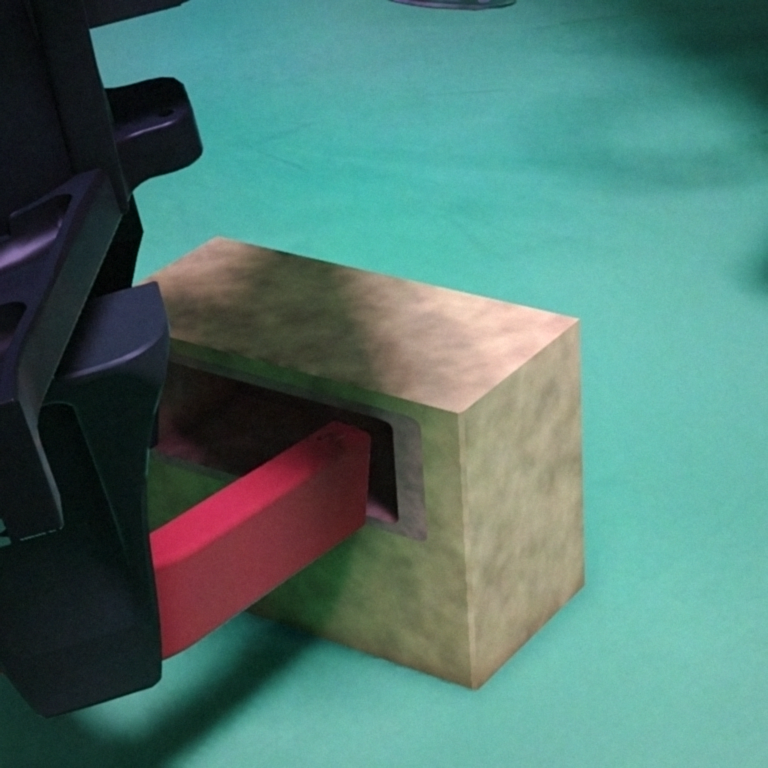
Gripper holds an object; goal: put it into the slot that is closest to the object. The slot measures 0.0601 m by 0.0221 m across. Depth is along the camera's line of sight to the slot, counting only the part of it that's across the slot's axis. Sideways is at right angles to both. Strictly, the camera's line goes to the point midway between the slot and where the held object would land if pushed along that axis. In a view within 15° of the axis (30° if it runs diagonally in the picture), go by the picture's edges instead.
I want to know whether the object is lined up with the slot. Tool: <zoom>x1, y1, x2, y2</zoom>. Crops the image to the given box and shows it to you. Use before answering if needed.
<zoom>120, 200, 560, 640</zoom>
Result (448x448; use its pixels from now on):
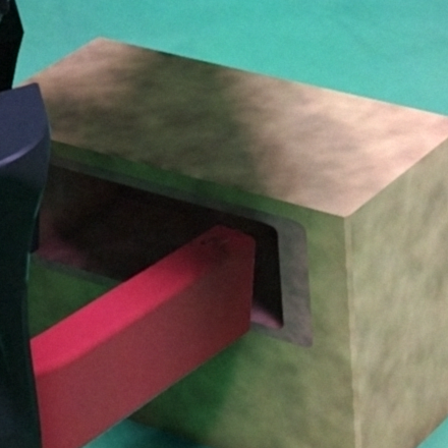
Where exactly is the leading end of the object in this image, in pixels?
[126, 236]
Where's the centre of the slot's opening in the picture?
[149, 241]
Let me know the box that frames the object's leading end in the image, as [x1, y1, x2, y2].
[6, 143, 257, 333]
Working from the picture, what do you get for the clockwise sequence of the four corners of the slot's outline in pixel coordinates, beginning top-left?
[22, 156], [277, 226], [284, 330], [34, 255]
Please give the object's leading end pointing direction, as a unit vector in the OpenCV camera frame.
[0.56, -0.34, 0.76]
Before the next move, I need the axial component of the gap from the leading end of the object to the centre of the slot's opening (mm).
4 mm
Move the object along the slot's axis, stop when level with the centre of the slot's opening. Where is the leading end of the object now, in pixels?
[137, 228]
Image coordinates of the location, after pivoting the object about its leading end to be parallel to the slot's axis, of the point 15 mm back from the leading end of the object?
[76, 271]
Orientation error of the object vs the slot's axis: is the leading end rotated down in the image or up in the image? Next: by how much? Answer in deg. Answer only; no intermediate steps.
down, 3°
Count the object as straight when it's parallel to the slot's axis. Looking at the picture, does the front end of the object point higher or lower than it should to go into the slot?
lower
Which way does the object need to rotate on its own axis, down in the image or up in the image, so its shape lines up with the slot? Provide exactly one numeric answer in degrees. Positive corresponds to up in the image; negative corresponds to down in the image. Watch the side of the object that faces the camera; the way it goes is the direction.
+5
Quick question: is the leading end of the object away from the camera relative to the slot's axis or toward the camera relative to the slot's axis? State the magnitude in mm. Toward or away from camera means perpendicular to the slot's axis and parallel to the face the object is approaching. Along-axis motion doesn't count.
away, 1 mm
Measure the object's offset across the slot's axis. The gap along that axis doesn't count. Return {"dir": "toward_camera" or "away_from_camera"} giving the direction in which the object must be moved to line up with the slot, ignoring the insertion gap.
{"dir": "toward_camera"}
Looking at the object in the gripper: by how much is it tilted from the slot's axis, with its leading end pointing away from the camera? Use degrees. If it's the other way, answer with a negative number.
+3
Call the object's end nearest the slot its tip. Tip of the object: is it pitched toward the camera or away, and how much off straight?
Away, 3°
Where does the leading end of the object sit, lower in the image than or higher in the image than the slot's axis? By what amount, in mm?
higher, 3 mm
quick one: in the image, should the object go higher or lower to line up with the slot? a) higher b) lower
b
